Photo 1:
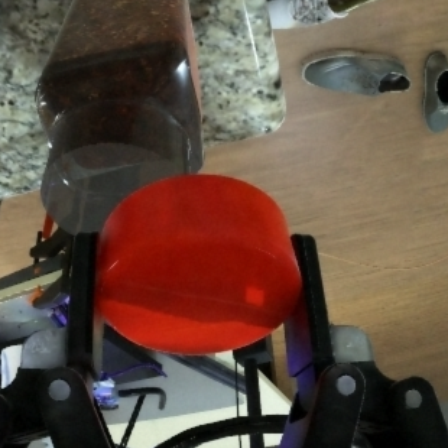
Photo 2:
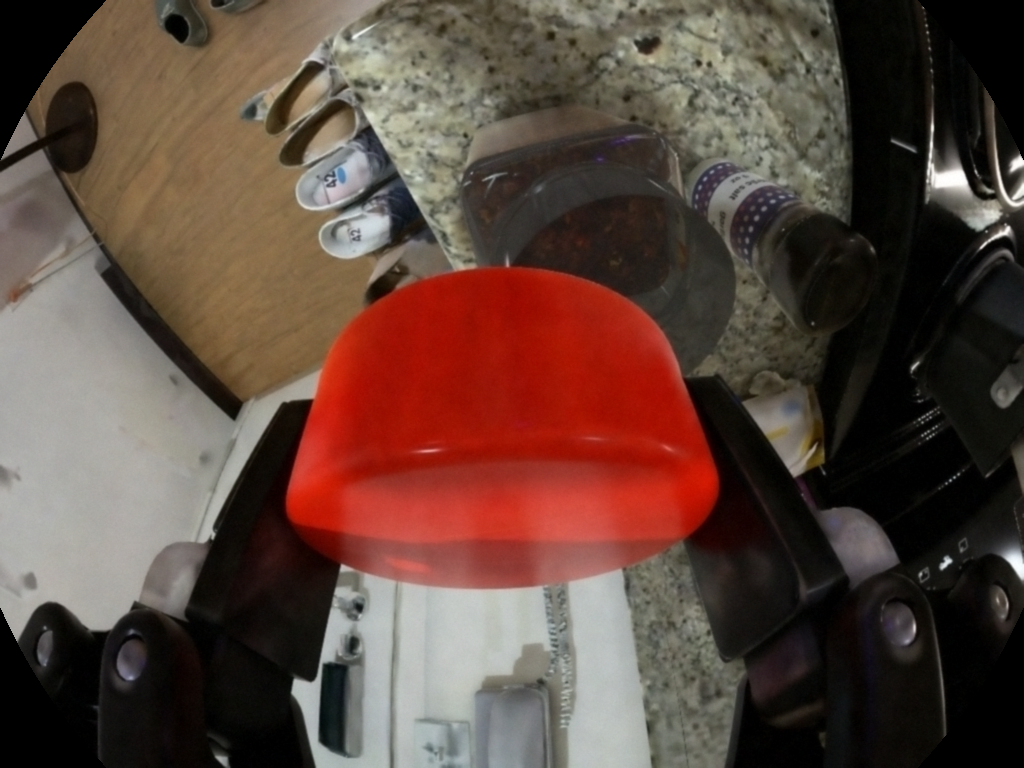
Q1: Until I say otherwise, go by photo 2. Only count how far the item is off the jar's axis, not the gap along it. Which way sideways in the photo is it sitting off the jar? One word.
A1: left
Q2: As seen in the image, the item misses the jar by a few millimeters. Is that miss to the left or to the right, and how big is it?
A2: To the left, 25.2 mm
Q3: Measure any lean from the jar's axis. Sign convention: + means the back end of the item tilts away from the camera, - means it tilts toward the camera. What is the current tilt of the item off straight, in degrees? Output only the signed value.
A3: +5
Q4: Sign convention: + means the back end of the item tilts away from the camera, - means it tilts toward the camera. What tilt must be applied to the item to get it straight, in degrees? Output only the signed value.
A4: -5
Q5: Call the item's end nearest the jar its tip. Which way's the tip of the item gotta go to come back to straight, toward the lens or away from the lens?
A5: Away
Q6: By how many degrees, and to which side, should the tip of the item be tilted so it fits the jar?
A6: 2° to the left
